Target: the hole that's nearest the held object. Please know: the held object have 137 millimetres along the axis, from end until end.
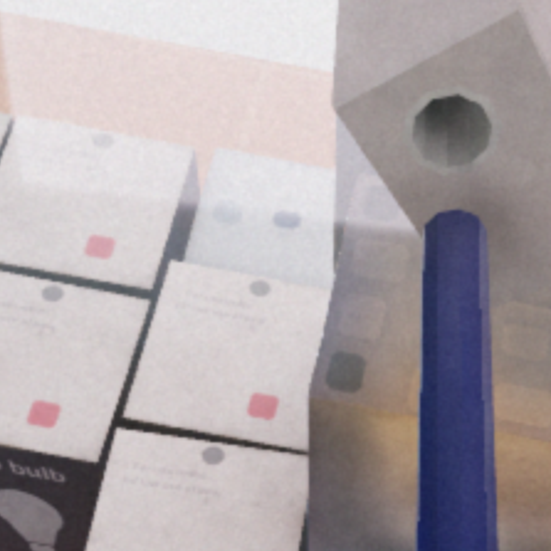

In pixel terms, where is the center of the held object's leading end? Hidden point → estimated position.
(454, 236)
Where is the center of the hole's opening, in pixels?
(451, 132)
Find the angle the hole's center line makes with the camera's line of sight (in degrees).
39
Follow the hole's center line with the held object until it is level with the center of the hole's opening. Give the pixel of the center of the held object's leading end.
(454, 177)
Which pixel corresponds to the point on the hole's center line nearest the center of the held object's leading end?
(451, 193)
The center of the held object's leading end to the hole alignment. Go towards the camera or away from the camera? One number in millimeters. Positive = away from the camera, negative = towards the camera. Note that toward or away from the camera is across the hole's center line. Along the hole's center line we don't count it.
-6.2
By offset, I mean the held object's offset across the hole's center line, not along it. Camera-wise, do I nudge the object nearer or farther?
nearer
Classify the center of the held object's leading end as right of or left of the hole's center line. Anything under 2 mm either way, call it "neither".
neither
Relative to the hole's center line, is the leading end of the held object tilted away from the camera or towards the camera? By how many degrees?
1 degree away
